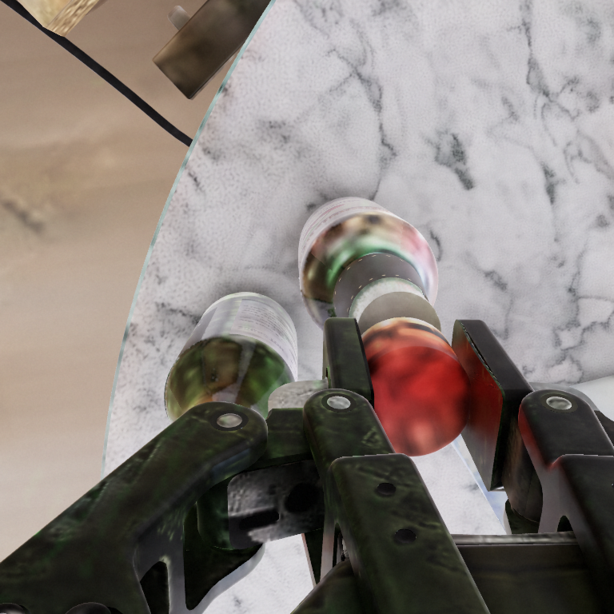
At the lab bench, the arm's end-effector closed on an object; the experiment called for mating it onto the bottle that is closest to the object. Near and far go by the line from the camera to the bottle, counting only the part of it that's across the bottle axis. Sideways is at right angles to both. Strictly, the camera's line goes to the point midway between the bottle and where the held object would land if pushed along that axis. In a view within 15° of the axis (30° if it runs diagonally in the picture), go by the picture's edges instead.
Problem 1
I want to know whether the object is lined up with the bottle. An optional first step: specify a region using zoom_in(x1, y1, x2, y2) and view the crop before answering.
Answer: zoom_in(330, 270, 540, 480)
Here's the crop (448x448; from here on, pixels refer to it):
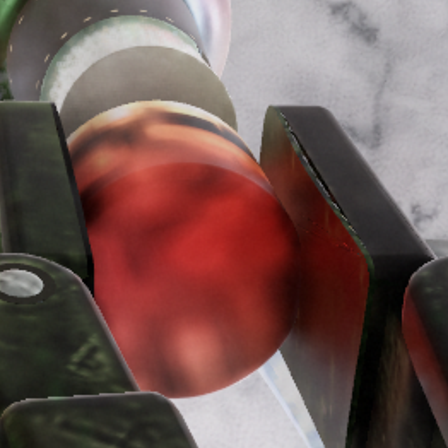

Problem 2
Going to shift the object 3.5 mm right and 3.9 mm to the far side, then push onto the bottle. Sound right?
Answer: No. That move goes the wrong way. Swing the object's tail end 4° to the near side, pivoting on its leading end. Shift the object 3.5 mm right and 3.9 mm to the near side. Then push it straight on.
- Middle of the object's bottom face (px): [150, 209]
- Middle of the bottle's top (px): [147, 135]
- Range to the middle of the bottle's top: 18.4 cm
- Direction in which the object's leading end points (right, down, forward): [-0.04, -0.27, 0.96]
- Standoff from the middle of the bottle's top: 13.2 mm
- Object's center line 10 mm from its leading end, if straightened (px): [164, 237]
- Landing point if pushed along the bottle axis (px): [135, 177]
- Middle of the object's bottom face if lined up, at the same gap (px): [163, 164]
